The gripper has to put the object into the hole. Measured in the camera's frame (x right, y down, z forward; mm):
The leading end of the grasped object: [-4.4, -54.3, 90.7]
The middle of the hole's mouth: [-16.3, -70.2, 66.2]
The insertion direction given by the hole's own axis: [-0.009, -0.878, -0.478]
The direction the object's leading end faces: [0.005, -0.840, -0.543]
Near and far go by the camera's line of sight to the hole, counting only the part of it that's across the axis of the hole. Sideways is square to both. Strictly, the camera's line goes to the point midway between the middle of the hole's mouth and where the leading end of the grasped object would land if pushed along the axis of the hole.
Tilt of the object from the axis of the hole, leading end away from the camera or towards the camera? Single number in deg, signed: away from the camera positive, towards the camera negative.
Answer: -4
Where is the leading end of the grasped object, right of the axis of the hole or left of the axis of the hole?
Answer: right
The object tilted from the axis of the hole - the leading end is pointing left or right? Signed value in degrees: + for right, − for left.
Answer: 0
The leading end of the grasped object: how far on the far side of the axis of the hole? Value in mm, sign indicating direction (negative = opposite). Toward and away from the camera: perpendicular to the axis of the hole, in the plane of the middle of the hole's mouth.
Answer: 13
